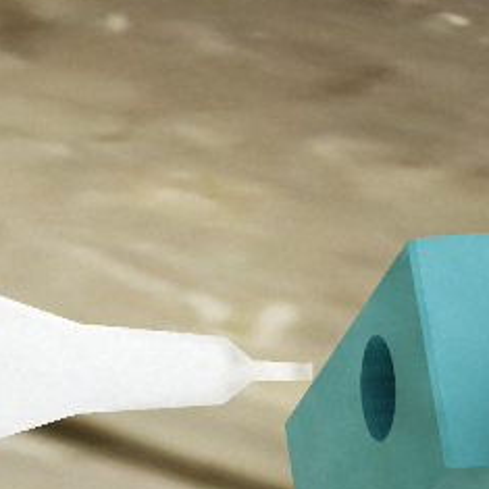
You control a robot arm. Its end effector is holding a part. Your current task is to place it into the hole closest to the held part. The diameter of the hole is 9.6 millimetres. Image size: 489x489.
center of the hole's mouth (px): (377, 388)
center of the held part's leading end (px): (311, 371)
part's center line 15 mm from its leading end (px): (143, 369)
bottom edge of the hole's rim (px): (379, 442)
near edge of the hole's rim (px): (395, 387)
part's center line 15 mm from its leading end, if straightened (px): (146, 382)
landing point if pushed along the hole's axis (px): (381, 367)
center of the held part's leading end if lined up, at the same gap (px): (308, 393)
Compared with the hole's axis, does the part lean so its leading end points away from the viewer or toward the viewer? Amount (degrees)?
8° toward
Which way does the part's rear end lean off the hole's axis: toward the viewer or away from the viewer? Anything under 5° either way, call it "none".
away
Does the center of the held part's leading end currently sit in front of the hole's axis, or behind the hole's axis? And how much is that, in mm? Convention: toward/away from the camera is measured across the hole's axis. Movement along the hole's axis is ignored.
1.4 mm in front
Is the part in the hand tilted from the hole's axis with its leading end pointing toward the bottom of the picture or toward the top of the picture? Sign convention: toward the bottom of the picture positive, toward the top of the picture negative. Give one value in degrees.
+5
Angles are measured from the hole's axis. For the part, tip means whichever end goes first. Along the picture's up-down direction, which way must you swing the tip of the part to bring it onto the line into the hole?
Upward
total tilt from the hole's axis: 9°
